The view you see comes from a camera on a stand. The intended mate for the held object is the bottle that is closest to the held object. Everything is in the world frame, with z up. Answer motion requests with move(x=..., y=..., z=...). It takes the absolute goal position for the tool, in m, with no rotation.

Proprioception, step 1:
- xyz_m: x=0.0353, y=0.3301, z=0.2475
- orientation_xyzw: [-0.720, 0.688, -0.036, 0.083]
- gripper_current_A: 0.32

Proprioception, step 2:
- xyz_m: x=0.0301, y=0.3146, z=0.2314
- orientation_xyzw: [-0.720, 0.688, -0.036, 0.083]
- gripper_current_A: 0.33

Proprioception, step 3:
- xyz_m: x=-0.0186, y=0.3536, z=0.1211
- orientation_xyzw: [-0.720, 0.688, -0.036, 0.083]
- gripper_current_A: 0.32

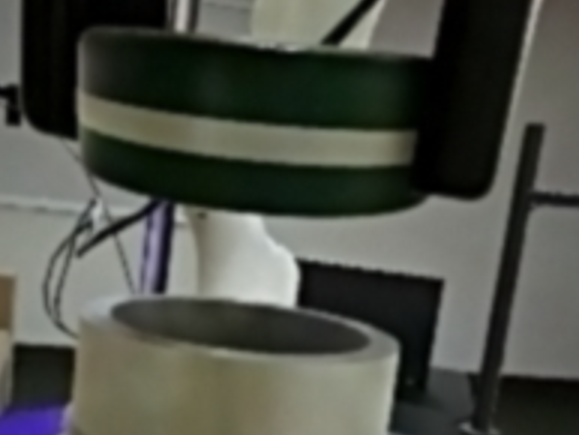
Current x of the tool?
-0.0186
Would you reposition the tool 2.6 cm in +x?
move(x=0.0074, y=0.3536, z=0.1211)
